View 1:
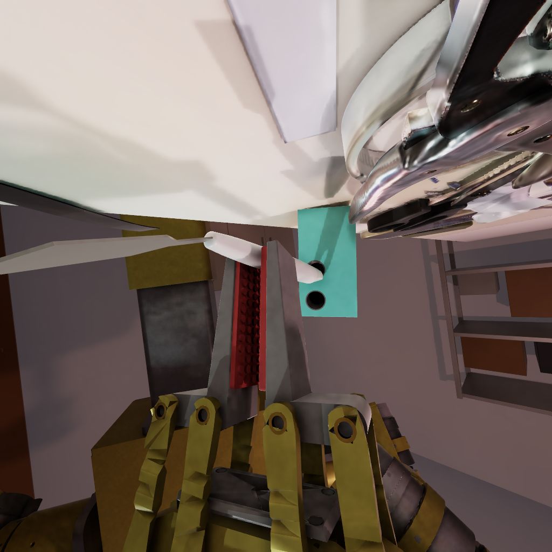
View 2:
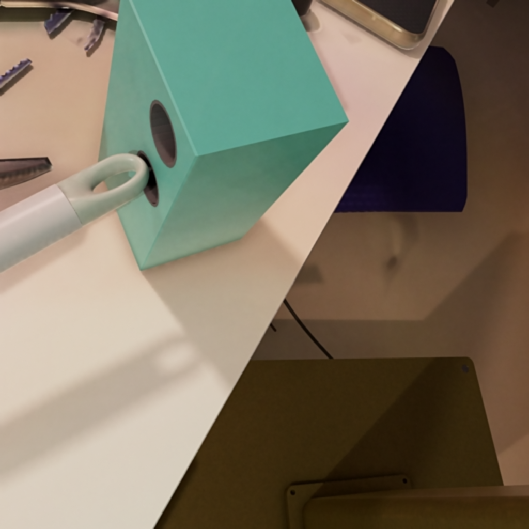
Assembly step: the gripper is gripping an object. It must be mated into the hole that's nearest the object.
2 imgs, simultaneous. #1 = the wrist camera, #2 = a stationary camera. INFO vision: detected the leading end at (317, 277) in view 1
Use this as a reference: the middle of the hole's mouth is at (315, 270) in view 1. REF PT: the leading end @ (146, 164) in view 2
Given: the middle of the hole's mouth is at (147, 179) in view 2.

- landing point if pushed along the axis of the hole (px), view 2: (148, 164)
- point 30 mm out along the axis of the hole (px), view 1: (313, 269)
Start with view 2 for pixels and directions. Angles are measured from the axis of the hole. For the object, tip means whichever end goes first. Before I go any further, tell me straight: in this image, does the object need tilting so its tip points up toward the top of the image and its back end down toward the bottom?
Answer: No
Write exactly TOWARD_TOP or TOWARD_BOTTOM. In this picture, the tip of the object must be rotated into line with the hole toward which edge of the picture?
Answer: TOWARD_BOTTOM
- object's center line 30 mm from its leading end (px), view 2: (50, 215)
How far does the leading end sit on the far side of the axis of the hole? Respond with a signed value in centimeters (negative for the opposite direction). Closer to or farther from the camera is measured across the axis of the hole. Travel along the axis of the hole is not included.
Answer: -0.5
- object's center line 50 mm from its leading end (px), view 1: (297, 270)
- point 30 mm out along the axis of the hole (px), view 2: (44, 203)
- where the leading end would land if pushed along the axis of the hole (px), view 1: (317, 277)
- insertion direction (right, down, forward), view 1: [0.20, -0.02, 0.98]
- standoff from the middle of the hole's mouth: 0.1 cm
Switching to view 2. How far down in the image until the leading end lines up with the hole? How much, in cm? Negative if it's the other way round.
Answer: 0.4
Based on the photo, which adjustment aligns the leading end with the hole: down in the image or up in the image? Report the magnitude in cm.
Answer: down, 0.4 cm
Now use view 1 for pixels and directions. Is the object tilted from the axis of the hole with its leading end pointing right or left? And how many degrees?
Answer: right, 13°
